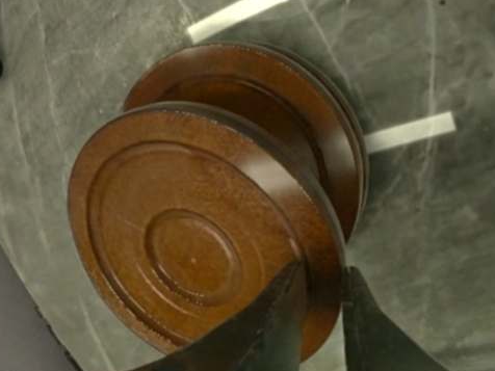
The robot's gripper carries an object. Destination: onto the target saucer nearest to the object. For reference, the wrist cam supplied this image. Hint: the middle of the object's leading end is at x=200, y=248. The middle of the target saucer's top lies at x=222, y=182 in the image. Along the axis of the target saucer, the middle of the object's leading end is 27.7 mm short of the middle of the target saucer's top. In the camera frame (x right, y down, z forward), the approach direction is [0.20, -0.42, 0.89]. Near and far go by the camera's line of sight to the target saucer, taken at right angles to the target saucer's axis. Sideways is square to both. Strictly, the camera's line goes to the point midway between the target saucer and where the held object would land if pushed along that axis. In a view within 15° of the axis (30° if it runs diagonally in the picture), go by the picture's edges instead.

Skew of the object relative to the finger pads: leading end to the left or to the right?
right
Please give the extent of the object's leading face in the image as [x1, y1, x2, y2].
[85, 100, 348, 358]
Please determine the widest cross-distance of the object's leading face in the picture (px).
294 px
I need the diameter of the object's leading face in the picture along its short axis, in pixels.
220 px
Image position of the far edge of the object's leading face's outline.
x=139, y=310
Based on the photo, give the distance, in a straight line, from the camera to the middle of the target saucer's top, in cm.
18.5 cm
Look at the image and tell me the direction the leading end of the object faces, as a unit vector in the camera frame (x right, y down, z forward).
[0.20, -0.42, 0.89]
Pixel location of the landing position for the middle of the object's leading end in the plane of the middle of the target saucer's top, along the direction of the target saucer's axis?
x=230, y=214
